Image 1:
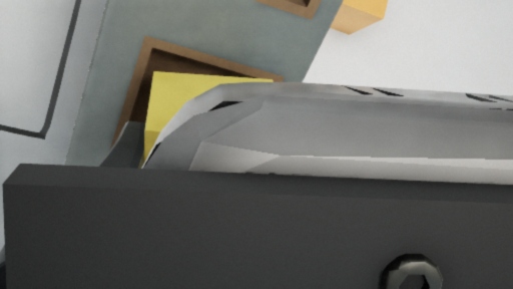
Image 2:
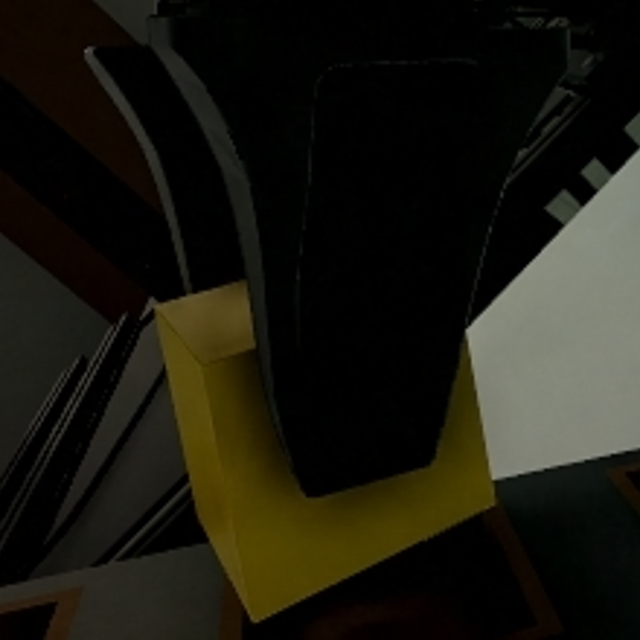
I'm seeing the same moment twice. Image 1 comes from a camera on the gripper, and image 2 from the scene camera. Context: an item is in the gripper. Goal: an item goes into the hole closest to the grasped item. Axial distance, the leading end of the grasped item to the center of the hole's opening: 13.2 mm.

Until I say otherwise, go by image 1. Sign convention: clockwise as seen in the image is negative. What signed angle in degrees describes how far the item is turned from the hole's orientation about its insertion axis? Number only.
14
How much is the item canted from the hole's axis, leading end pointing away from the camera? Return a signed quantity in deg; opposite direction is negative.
7
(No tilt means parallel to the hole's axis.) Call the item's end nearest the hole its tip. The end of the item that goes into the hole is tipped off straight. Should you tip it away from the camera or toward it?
toward
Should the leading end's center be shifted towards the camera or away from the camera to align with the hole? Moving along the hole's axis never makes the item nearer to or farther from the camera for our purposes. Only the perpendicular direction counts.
Away
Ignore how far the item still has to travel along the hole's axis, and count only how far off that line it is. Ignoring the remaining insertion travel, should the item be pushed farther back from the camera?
Yes.
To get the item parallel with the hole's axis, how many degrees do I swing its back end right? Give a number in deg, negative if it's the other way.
0
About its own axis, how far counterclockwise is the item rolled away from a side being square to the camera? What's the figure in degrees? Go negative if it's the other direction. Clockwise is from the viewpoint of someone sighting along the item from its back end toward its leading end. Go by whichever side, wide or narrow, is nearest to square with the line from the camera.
-6
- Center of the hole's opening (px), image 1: (194, 115)
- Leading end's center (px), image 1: (209, 127)
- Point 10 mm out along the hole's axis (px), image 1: (194, 131)
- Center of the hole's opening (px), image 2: (380, 589)
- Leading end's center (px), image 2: (342, 511)
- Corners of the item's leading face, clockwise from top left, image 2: (197, 517), (407, 429), (496, 504), (253, 625)
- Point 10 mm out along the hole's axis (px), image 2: (377, 532)
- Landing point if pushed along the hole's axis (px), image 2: (347, 586)
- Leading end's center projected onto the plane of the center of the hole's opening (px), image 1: (208, 106)
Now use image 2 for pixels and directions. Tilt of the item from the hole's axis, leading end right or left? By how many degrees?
Right, 6°
